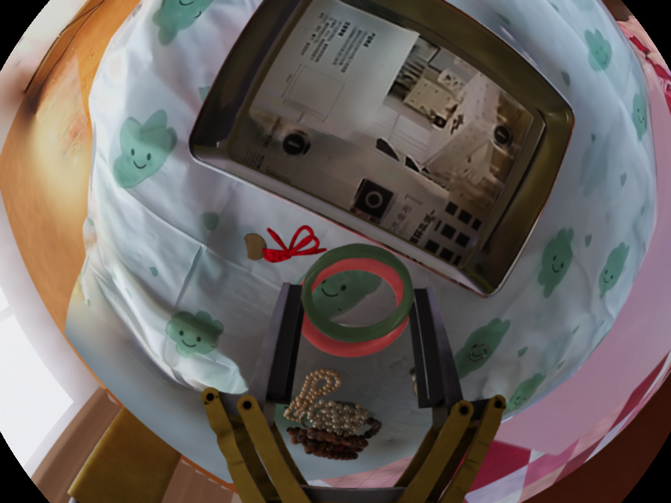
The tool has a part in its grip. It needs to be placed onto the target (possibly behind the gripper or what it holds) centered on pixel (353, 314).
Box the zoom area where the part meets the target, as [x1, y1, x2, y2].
[220, 90, 540, 410]
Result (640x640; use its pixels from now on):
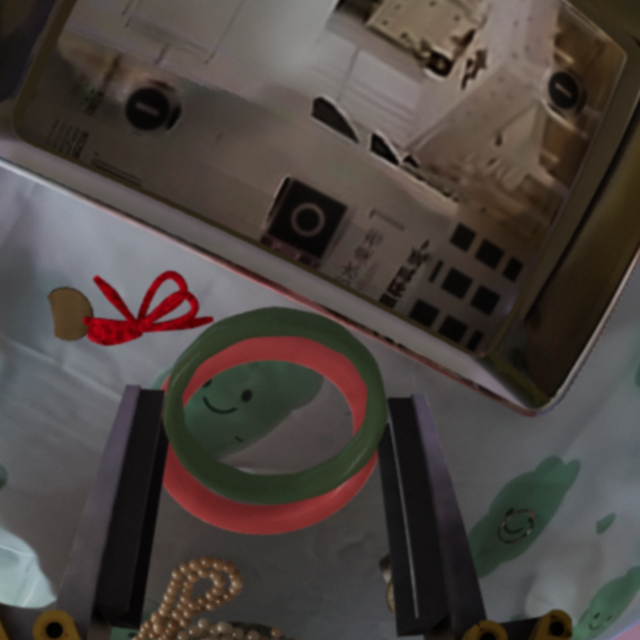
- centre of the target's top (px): [267, 449]
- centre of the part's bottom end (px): [275, 403]
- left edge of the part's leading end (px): [171, 413]
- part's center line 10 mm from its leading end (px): [276, 421]
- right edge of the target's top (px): [381, 431]
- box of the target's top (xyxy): [151, 340, 380, 536]
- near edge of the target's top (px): [251, 340]
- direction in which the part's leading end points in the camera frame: [0.04, -0.42, 0.91]
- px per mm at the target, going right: 2.8
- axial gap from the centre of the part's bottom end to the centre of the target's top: 7.4 mm
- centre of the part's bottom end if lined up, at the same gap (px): [268, 460]
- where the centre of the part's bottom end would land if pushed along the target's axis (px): [273, 393]

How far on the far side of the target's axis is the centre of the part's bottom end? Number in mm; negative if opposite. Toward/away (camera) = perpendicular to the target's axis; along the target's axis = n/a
-21.6

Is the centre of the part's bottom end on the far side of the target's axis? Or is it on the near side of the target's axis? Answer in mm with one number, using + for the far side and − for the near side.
-21.6

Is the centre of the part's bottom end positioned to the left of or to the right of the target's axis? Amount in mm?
4.6 mm right

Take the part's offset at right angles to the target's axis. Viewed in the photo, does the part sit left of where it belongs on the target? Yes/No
No

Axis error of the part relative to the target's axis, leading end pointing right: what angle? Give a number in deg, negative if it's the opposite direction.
3.3

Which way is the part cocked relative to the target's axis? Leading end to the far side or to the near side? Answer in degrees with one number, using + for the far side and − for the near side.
-6.6

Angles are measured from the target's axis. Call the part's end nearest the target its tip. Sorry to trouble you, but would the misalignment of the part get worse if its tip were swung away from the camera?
No
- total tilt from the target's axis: 7.4 degrees
